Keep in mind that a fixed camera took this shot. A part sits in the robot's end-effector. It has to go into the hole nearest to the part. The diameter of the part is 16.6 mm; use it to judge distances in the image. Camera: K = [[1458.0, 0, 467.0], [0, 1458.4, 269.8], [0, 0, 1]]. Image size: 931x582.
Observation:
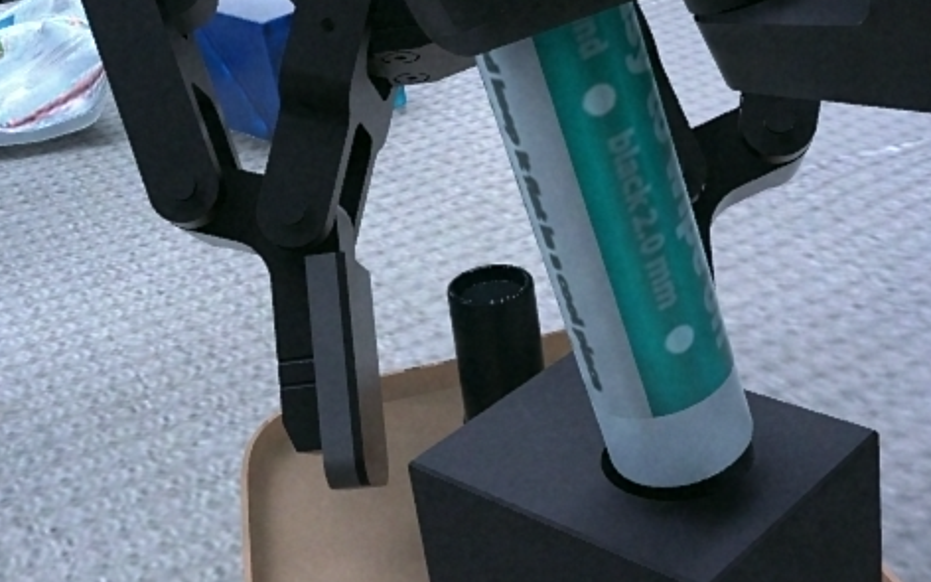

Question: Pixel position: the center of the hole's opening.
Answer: (677, 456)
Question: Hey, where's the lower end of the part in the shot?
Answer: (681, 441)
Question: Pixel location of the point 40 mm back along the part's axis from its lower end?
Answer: (586, 135)
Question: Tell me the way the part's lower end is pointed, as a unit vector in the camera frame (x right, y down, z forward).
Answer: [0.31, 0.83, 0.46]
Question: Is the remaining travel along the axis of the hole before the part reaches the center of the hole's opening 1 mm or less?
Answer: No
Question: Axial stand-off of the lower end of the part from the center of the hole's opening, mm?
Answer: 4.9 mm
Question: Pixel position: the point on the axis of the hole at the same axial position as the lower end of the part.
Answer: (673, 421)
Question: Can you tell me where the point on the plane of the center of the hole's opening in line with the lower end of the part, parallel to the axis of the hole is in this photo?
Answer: (685, 476)
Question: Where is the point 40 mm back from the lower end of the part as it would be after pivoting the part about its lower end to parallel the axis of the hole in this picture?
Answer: (651, 113)
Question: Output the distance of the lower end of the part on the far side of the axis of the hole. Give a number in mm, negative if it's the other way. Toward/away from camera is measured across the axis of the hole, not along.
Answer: -4.4
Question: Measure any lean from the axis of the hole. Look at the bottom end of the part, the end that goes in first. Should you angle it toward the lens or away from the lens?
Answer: toward
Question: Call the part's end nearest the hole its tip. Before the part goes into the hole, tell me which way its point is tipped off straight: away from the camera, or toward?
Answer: Away
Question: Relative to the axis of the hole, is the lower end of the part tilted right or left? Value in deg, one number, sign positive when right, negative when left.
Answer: 10
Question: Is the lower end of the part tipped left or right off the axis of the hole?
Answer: Right
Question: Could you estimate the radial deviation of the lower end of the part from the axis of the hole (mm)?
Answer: 4.5 mm
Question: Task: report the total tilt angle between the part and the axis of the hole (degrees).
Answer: 10°
